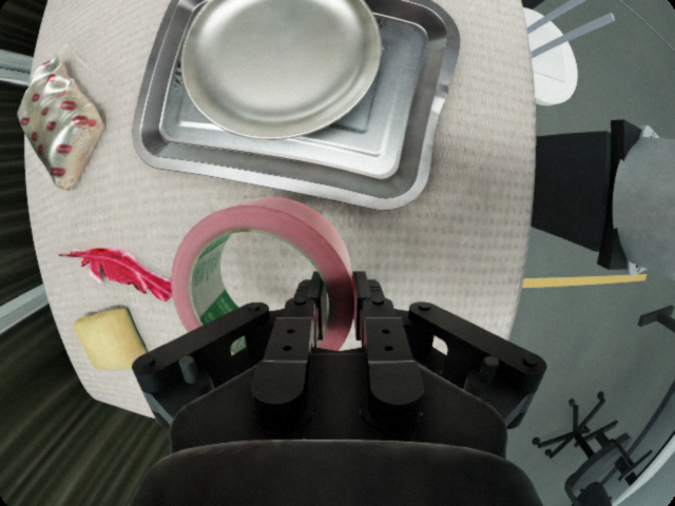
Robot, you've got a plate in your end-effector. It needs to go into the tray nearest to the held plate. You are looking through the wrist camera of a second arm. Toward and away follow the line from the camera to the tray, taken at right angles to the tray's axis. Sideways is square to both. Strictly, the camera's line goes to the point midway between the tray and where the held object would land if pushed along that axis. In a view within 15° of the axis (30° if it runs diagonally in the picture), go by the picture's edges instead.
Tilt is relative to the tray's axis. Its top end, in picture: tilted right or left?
right
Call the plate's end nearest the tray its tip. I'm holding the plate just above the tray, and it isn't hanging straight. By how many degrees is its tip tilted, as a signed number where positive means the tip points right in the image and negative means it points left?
-4.7°
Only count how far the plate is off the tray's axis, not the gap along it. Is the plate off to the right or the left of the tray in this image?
The right
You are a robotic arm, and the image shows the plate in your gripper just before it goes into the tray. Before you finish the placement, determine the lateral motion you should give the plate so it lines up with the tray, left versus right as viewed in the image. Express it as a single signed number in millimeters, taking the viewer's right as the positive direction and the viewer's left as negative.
-4.8 mm
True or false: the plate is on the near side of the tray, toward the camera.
False
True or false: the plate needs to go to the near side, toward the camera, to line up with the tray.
True
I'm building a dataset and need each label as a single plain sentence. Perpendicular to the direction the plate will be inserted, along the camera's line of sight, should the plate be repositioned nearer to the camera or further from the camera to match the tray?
It should be repositioned nearer to the camera.
